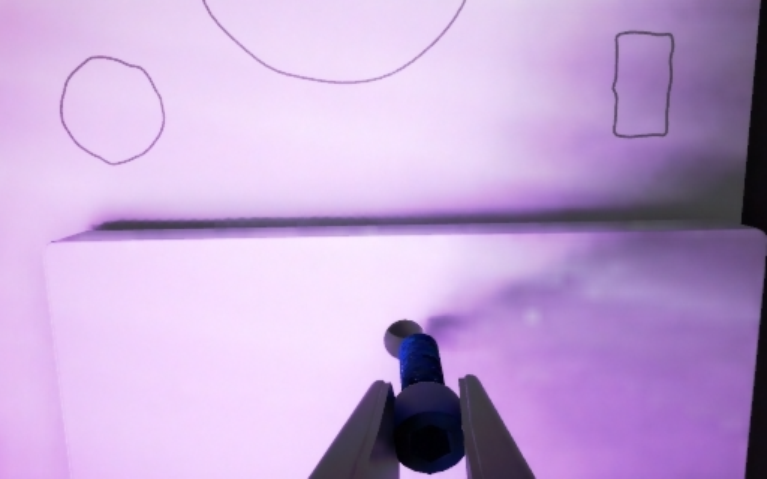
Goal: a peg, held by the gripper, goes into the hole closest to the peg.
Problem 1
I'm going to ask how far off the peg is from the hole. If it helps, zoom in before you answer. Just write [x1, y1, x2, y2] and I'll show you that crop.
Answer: [290, 250, 490, 450]
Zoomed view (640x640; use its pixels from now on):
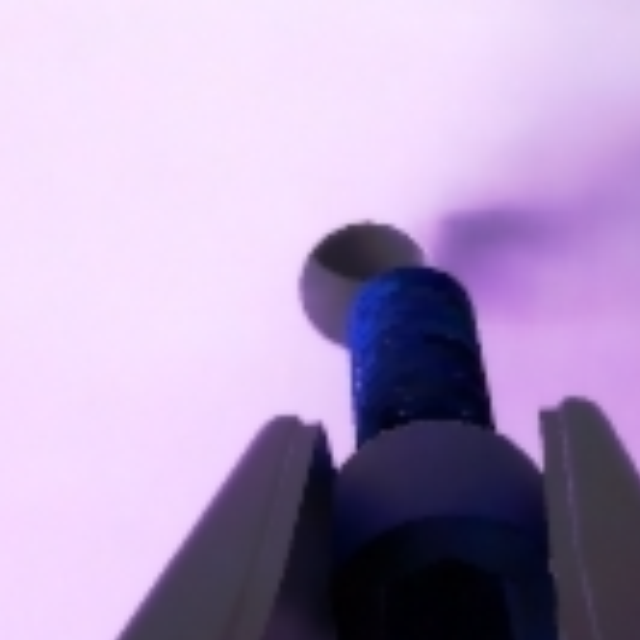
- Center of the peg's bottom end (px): (410, 315)
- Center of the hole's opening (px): (368, 287)
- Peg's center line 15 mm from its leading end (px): (428, 459)
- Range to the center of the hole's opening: 12.7 cm
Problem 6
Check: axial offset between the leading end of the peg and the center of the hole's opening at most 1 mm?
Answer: No
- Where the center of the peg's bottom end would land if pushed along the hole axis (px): (404, 277)
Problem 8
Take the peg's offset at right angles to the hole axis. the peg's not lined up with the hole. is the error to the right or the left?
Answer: to the right
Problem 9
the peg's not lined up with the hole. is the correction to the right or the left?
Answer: to the left
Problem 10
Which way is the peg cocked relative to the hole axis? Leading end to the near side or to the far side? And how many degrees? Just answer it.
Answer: Near side, 11°
